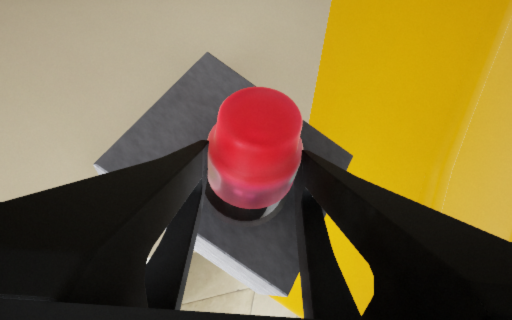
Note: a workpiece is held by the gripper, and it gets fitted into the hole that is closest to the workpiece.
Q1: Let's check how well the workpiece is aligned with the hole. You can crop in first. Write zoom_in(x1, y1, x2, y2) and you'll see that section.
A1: zoom_in(140, 70, 340, 270)
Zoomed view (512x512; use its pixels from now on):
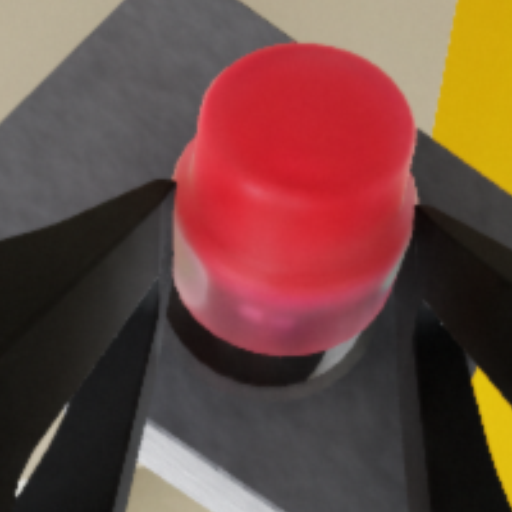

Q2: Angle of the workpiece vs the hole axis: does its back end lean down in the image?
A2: no

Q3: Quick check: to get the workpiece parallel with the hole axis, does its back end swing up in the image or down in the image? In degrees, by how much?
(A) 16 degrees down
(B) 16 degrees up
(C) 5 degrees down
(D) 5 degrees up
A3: A

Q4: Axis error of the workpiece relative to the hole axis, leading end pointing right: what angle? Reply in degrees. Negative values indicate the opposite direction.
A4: 10

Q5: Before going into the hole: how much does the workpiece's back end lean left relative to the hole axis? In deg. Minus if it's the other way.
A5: 10

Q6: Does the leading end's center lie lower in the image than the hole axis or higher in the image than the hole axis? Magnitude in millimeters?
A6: 0.6 mm higher

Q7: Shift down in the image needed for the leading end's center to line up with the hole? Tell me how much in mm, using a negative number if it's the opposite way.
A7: 0.6

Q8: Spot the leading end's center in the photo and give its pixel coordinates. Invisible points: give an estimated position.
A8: [284, 255]

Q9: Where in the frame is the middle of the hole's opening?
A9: [269, 274]

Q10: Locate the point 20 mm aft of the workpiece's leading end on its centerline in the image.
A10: [299, 164]

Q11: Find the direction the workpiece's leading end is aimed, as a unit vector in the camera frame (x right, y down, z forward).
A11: [-0.11, 0.62, 0.77]

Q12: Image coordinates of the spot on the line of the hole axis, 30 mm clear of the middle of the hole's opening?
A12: [333, 199]

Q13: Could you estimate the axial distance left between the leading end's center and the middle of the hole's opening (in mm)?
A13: 7.4

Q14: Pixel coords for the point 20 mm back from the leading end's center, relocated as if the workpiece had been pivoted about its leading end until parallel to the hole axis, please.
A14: [328, 203]

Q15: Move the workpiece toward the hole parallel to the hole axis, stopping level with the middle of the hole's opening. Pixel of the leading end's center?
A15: [270, 271]

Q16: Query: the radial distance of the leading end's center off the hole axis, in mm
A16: 0.7
